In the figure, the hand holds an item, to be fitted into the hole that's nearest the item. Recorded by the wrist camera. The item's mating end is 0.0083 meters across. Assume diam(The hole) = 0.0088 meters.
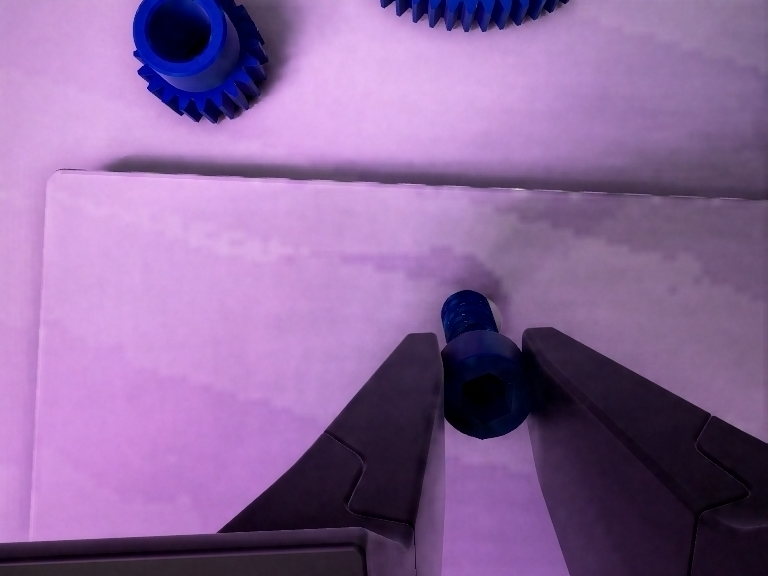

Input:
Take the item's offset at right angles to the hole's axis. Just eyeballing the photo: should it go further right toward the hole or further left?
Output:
It should go further right.
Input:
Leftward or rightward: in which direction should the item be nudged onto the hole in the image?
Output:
Rightward
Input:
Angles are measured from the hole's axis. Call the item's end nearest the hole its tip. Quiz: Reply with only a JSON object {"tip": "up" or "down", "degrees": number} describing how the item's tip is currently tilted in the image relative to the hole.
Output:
{"tip": "up", "degrees": 22}
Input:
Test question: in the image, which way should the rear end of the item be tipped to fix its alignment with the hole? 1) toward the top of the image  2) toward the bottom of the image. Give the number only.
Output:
1
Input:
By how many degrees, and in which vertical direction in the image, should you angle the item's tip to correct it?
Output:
22° down
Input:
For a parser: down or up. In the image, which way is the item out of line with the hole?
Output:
up
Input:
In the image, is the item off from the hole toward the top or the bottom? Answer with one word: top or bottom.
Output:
top
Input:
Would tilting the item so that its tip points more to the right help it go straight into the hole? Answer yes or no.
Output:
yes
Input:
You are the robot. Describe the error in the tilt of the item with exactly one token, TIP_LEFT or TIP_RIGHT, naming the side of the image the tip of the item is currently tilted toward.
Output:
TIP_LEFT
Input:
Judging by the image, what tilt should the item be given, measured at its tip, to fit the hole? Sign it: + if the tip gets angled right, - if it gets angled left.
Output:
2°
